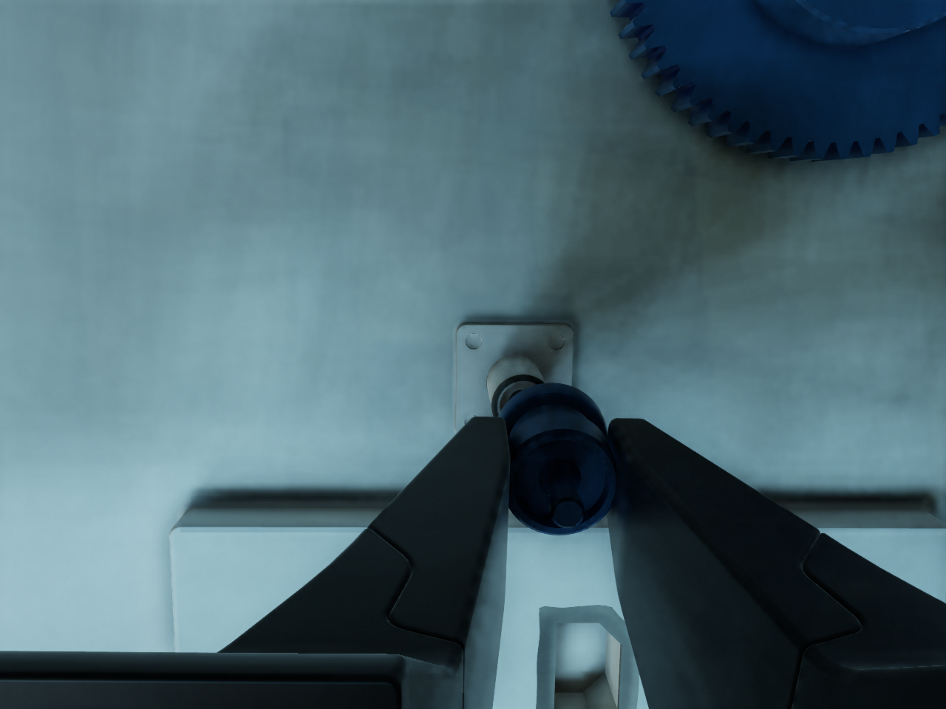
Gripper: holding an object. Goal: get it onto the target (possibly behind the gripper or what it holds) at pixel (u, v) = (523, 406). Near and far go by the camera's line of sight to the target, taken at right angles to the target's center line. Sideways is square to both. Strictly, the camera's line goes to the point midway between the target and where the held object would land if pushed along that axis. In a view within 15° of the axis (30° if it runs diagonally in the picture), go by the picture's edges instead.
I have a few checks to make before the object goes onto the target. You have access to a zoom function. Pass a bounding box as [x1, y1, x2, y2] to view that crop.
[410, 330, 650, 570]
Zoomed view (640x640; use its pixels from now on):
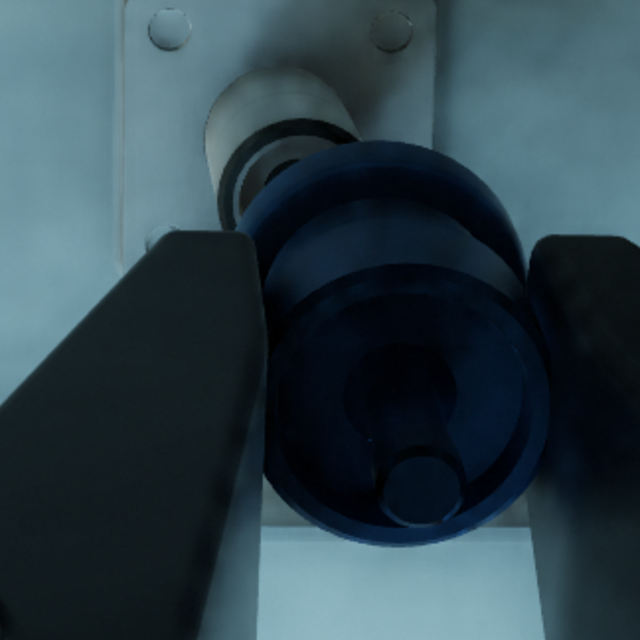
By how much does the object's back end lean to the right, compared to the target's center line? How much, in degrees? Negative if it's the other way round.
-4
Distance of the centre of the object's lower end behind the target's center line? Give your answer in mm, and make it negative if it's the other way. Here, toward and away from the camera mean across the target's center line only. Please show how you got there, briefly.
Leading end at (372, 277), target at (302, 202)
Gap along the axis ≈ 2.3 mm
Pushed straight on, it lands at (367, 265)
Its miss has a component of 83.1 px away from the viewer
Scale that way ≈ 19.26 px/mm
Offset = 83.1 / 19.26 = 4.3 mm
Answer: 4.3
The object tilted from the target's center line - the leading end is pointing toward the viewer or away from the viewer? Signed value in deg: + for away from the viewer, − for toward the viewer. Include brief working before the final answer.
Leading end at (372, 277)
20 mm back along its center line: (415, 463)
If it were straight, that would be at (429, 408)
The difference has a component of 47.8 px away from the viewer
At about 23.06 px/mm, that's 47.8 / 23.06 = 2.1 mm
Its back end leans asin(2.1 / 20) = 6° that way, so its leading end points toward the viewer
Answer: -6
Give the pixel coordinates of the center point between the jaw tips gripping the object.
(356, 339)
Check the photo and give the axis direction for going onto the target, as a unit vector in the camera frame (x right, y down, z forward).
[-0.03, -0.18, 0.98]
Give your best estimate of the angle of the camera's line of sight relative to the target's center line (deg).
15°
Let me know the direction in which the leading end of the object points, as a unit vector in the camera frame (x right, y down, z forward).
[-0.01, -0.30, 0.95]
